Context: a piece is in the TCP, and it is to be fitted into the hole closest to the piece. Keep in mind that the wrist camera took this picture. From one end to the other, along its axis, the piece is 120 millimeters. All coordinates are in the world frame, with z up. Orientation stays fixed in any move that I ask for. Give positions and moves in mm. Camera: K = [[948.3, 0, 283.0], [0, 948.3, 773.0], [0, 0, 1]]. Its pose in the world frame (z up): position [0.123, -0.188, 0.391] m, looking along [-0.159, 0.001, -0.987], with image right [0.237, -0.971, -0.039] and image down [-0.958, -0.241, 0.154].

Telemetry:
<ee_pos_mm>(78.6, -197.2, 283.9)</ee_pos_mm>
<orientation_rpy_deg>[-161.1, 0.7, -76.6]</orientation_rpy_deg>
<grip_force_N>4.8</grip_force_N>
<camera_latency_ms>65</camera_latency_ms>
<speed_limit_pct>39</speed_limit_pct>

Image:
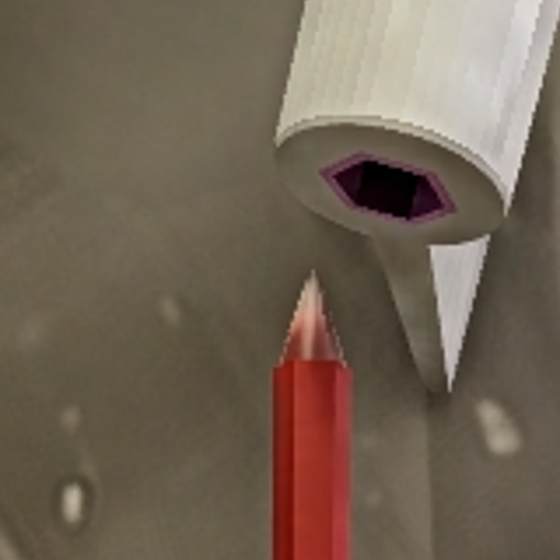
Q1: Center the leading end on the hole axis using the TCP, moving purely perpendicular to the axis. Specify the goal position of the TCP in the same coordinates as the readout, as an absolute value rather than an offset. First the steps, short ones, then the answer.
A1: Now at (78.6, -197.2, 283.9)
Move by (0.0, -6.4, 15.8)
x: 78.6 + 0.0 = 78.6
y: -197.2 - 6.4 = -203.6
z: 283.9 + 15.8 = 299.7
Final answer: (78.6, -203.6, 299.7)
